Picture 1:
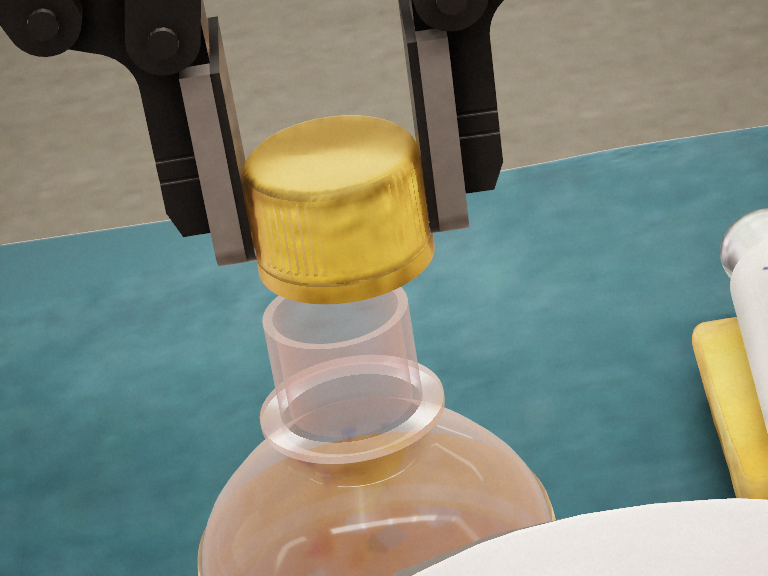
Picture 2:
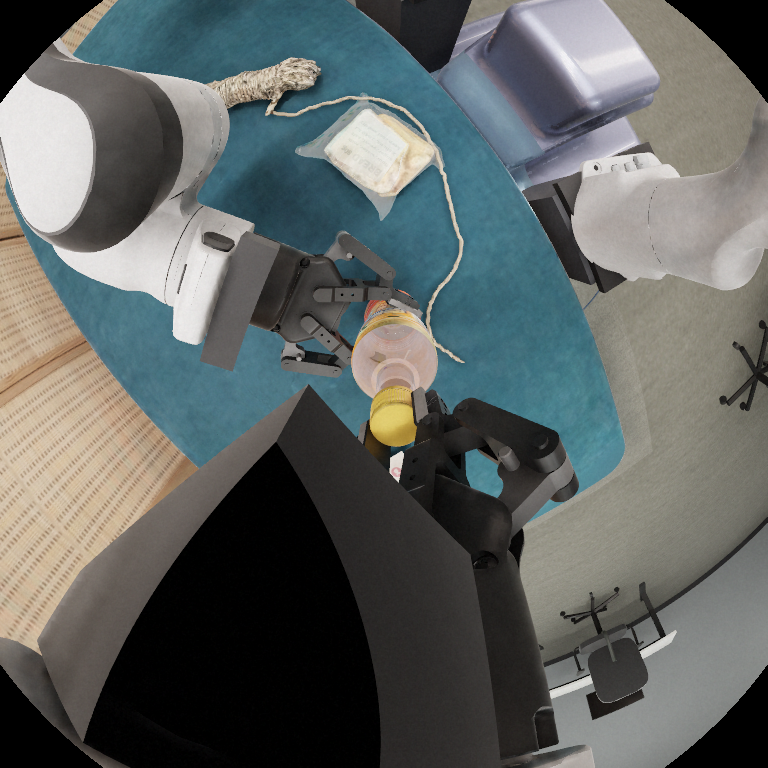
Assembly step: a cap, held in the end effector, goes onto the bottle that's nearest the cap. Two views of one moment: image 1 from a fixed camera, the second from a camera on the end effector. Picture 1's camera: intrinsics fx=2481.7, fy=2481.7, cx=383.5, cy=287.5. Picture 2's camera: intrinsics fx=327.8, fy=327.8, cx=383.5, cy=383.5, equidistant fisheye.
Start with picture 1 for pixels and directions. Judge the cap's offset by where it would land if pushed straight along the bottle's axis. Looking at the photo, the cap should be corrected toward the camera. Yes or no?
Yes
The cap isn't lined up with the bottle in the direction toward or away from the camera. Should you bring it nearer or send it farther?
Nearer
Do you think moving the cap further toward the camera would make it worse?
No
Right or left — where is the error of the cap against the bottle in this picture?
Right
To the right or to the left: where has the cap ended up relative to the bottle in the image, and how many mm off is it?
To the right, 3.4 mm
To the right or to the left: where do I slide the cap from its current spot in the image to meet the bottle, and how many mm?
To the left, 3.4 mm
